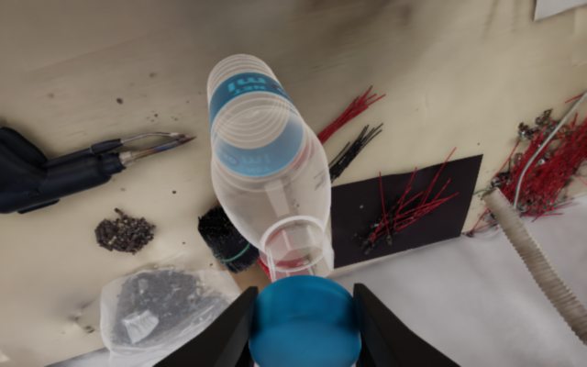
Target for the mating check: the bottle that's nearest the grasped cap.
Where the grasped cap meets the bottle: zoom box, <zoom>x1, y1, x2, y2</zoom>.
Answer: <zoom>160, 140, 380, 360</zoom>
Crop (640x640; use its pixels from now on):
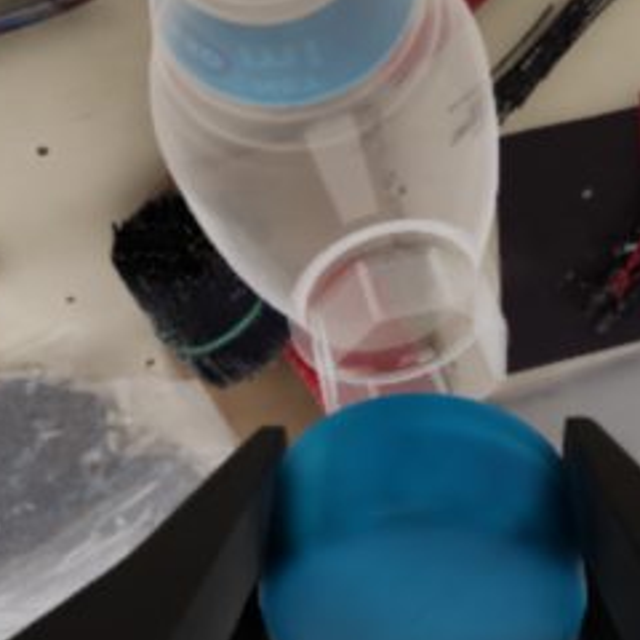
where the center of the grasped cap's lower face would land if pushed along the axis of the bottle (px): (374, 342)
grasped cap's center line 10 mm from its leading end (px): (421, 581)
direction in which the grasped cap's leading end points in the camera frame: [0.02, -0.50, 0.87]
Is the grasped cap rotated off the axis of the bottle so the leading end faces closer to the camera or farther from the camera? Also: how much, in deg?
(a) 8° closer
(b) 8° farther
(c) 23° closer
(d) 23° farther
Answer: b
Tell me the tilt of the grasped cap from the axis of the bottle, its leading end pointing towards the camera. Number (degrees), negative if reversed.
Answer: -8
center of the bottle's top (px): (417, 373)
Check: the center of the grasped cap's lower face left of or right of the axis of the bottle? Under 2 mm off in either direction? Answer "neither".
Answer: left
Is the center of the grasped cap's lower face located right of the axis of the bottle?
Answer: no
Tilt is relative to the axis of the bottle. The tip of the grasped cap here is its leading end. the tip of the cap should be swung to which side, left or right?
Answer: left
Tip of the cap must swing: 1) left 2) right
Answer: 1
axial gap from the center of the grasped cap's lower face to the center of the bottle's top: 23.4 mm
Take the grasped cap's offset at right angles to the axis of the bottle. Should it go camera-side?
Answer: No.
